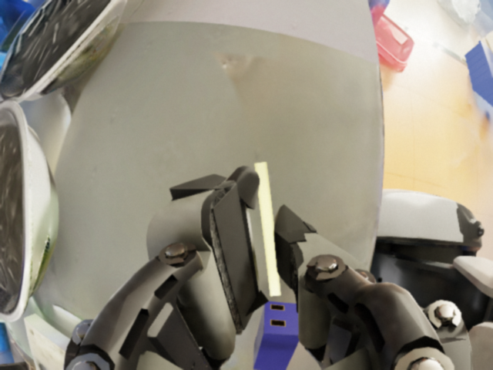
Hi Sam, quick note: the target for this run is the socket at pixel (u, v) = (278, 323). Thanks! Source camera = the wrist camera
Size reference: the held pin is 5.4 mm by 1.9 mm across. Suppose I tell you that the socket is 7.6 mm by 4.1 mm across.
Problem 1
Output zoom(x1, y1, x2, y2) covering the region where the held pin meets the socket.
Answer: zoom(220, 250, 330, 360)
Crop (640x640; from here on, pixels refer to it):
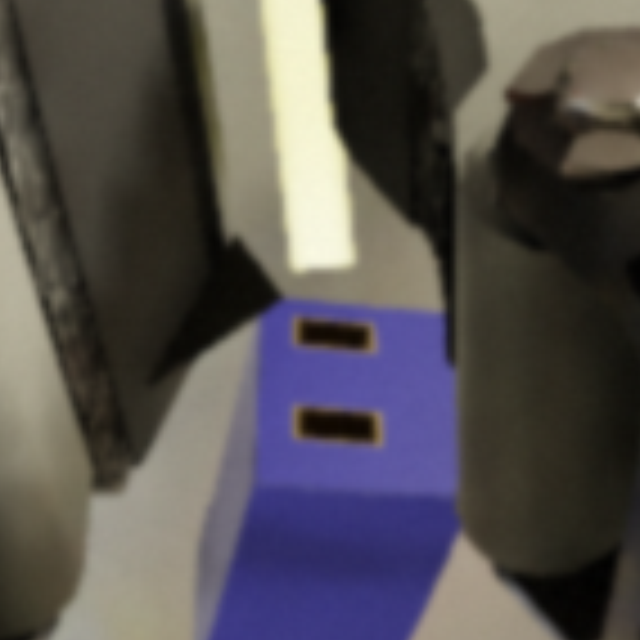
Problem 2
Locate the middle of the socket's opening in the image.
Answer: (337, 425)
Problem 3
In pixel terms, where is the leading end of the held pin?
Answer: (322, 261)
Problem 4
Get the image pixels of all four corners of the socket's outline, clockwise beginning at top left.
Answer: (298, 407), (375, 414), (377, 443), (298, 436)
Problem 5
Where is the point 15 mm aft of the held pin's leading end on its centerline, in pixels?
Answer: (307, 116)
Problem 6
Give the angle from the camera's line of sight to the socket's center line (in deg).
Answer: 45
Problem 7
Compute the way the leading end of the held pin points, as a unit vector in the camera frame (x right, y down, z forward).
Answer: [0.13, 0.99, 0.08]
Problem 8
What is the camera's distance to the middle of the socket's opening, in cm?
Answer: 13.4 cm
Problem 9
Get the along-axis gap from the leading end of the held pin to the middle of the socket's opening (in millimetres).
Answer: 21.5
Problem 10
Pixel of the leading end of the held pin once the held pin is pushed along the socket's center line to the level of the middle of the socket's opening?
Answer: (280, 422)
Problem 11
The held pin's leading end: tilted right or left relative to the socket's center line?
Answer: right
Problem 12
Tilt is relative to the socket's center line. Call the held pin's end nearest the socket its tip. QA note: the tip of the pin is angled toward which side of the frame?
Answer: Right
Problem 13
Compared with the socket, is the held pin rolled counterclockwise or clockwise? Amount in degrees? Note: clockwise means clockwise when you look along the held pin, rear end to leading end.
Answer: Unclear from this view: probably between 22° clockwise and 6° counterclockwise. I'd look again from closer, or from another side.
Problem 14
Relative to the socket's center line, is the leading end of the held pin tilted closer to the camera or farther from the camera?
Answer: closer
